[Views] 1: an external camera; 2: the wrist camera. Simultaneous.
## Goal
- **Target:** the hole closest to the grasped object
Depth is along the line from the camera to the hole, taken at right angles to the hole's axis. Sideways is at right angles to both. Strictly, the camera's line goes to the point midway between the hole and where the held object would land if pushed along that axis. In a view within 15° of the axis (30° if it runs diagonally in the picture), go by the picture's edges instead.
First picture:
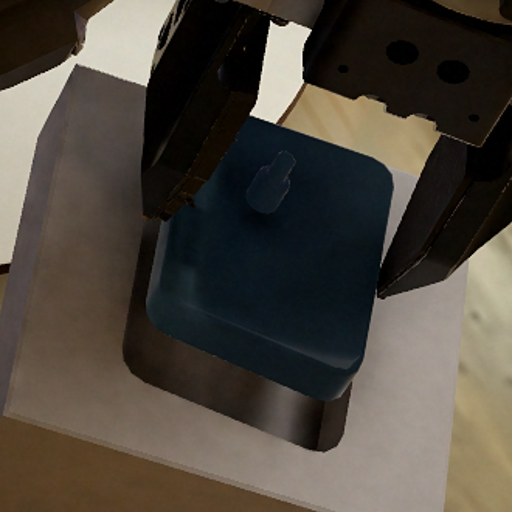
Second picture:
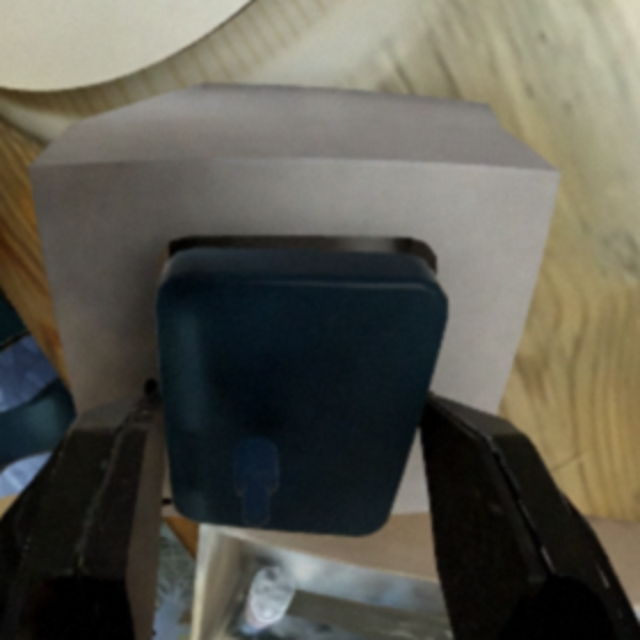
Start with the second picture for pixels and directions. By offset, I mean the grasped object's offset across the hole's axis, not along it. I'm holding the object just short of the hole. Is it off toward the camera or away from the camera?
It's off toward the camera.
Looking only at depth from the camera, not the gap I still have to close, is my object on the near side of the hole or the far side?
It's on the near side.
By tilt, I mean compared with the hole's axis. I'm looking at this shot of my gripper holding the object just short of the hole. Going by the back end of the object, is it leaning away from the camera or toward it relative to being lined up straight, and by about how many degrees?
Toward the camera, 2.9°
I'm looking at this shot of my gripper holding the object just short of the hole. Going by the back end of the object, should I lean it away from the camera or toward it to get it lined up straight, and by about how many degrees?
Away from the camera, 2.9°
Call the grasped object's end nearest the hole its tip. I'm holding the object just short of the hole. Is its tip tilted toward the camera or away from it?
Away from the camera.
